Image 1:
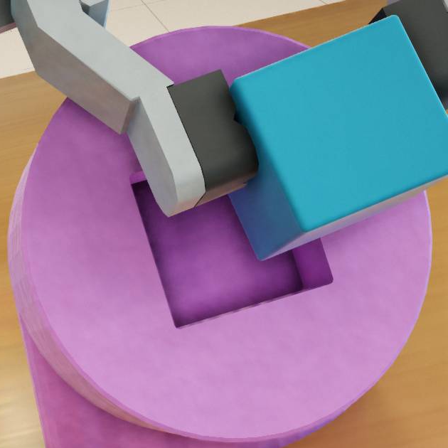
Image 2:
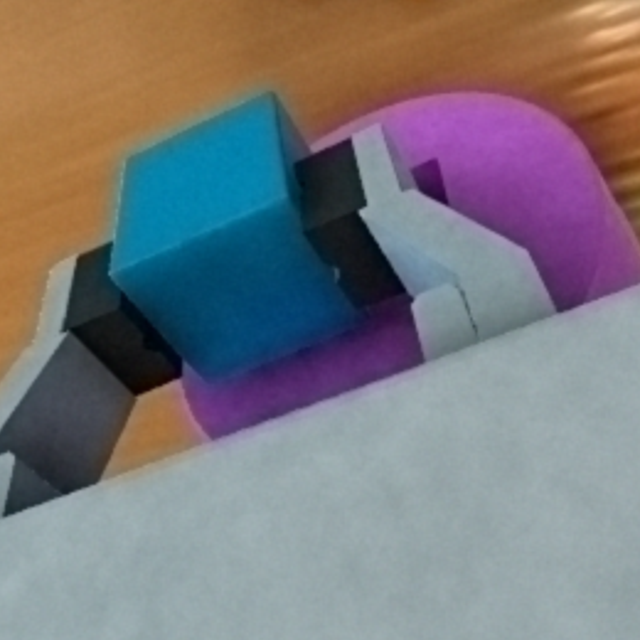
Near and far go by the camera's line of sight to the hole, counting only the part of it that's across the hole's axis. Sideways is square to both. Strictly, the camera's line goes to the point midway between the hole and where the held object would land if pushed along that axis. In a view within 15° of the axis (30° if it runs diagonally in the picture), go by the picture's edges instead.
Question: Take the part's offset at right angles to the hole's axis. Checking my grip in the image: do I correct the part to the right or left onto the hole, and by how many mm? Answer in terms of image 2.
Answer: Right, 16 mm

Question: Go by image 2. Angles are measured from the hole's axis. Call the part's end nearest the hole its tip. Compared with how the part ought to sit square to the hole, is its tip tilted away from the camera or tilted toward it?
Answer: Away from the camera

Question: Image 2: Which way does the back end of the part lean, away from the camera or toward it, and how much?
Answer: Toward the camera, 6 degrees.

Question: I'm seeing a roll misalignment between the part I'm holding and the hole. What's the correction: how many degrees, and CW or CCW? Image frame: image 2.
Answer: 6° CW

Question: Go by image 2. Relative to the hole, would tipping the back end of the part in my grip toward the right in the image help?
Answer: No
